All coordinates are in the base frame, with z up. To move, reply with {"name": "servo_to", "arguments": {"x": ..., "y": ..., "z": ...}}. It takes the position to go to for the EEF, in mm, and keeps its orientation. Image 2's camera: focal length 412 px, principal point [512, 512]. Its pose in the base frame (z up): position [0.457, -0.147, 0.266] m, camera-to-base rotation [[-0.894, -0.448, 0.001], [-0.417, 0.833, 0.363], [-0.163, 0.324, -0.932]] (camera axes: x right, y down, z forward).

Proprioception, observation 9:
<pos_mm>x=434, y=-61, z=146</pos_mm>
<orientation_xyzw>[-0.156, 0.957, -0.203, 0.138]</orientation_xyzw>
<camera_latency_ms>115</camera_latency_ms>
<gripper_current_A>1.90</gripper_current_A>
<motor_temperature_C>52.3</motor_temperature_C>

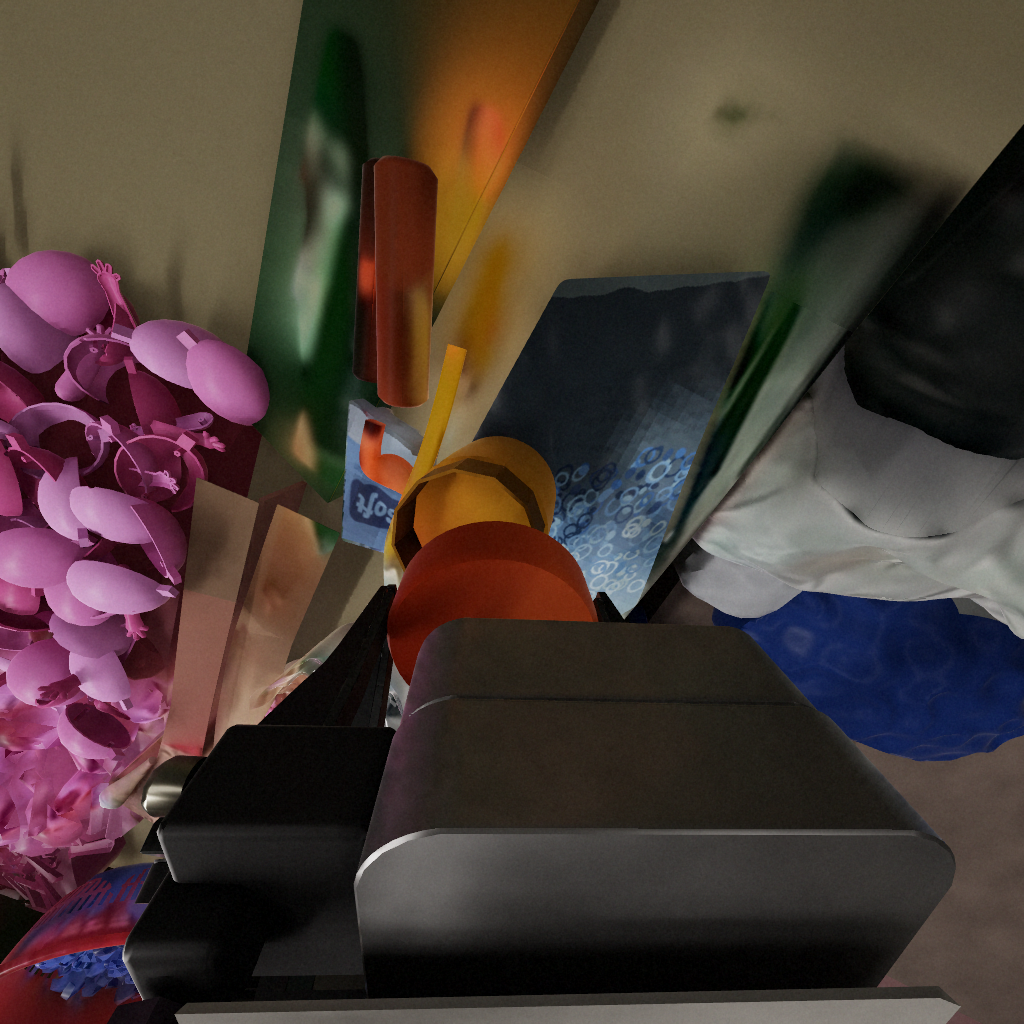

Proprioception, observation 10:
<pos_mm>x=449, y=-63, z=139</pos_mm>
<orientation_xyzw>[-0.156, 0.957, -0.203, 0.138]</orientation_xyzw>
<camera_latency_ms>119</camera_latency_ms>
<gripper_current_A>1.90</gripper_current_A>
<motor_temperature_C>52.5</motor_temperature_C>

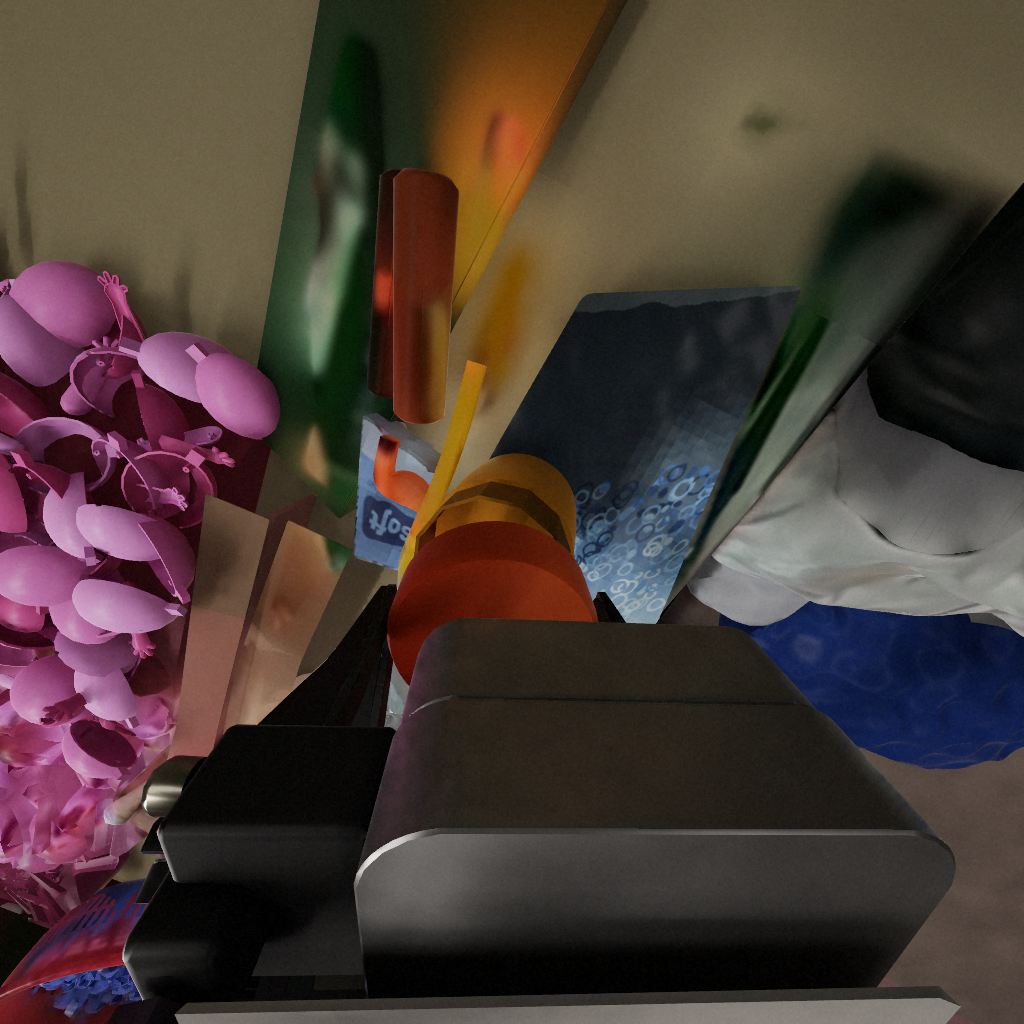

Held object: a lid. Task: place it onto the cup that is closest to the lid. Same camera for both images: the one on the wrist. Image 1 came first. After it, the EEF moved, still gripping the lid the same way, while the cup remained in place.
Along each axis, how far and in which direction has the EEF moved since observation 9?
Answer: x=15, y=-2, z=-7

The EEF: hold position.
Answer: {"name": "servo_to", "arguments": {"x": 449, "y": -63, "z": 139}}

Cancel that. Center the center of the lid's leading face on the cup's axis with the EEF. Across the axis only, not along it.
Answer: {"name": "servo_to", "arguments": {"x": 456, "y": -68, "z": 139}}
